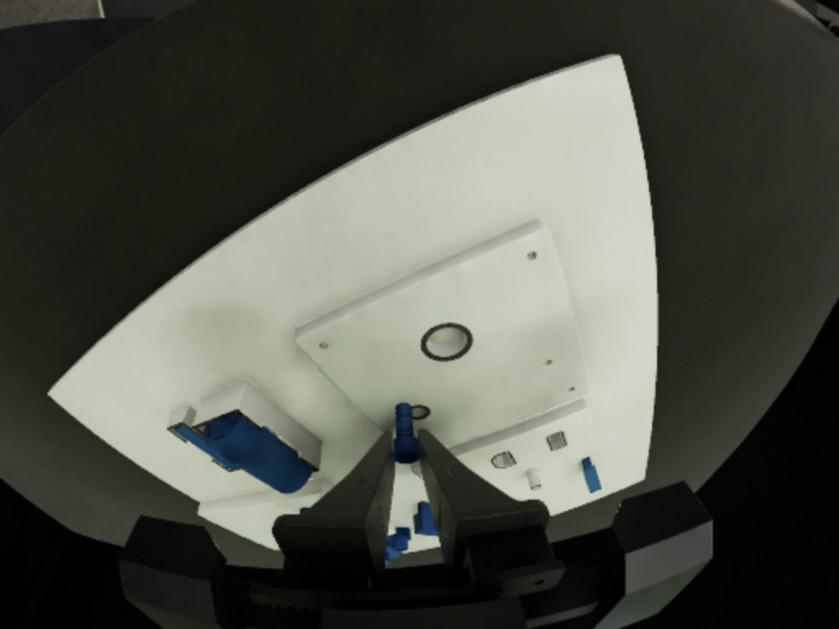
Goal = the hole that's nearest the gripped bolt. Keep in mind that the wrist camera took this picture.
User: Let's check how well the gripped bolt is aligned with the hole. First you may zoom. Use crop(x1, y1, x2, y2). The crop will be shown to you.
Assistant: crop(340, 320, 510, 490)
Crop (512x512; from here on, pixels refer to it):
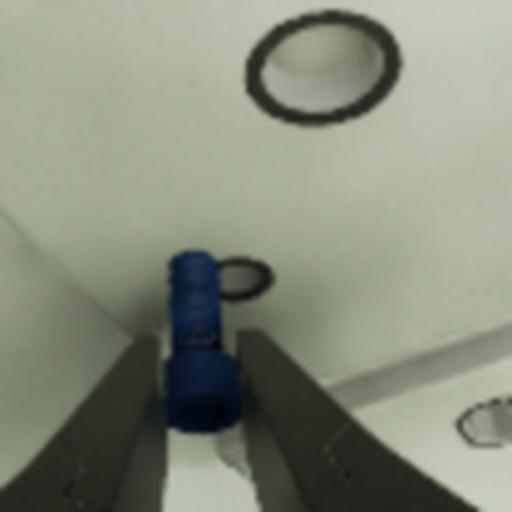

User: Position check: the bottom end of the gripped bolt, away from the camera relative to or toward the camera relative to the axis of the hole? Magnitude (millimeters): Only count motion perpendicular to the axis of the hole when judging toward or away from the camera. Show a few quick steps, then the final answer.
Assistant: Leading end at (193, 264), hole at (236, 280)
Gap along the axis ≈ 0.7 mm
Pushed straight in, it lands at (193, 261)
Its miss has a component of 22.4 px toward the camera
Scale that way ≈ 3.55 px/mm
Offset = 22.4 / 3.55 = 6.3 mm
So: toward, 6.3 mm

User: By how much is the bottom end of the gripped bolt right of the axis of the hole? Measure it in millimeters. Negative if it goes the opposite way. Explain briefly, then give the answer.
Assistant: Leading end at (193, 264), hole at (236, 280)
Gap along the axis ≈ 0.7 mm
Pushed straight in, it lands at (193, 261)
Its miss has a component of 40.8 px left
Scale that way ≈ 6.01 px/mm
Offset = 40.8 / 6.01 = 6.8 mm
So: -6.8

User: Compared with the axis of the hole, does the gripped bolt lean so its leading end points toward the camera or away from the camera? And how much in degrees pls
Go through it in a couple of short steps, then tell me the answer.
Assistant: If it were straight, the gripped bolt would be seen about 53° from end-on
It's seen about 52° from end-on
Its back end leans 53 - 52 = 1° toward the camera, so its leading end points away from the camera
So: away, 1°

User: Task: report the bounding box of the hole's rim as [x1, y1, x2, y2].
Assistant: [210, 265, 262, 295]

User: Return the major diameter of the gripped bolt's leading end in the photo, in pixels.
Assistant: 51 px

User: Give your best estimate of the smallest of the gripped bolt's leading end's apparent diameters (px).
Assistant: 30 px

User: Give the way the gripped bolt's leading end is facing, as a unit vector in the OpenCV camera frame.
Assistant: [-0.08, -0.61, 0.79]

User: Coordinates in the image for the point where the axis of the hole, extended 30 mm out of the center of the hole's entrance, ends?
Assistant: (250, 435)

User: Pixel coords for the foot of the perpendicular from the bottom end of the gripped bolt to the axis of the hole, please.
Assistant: (236, 284)
